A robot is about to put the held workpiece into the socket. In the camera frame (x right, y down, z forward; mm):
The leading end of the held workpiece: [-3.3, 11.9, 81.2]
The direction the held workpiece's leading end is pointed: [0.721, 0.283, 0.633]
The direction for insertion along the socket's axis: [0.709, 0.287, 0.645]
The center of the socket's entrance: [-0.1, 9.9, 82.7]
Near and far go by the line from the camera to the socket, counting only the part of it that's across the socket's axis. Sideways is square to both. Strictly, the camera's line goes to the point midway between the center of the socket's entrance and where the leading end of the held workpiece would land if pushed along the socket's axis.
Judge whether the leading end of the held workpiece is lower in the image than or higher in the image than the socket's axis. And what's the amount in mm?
Lower, 3.0 mm
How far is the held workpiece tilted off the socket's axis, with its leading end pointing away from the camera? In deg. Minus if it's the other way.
-1
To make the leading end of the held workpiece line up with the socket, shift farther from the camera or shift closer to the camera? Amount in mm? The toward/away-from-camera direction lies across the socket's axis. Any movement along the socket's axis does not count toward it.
Closer, 0.8 mm
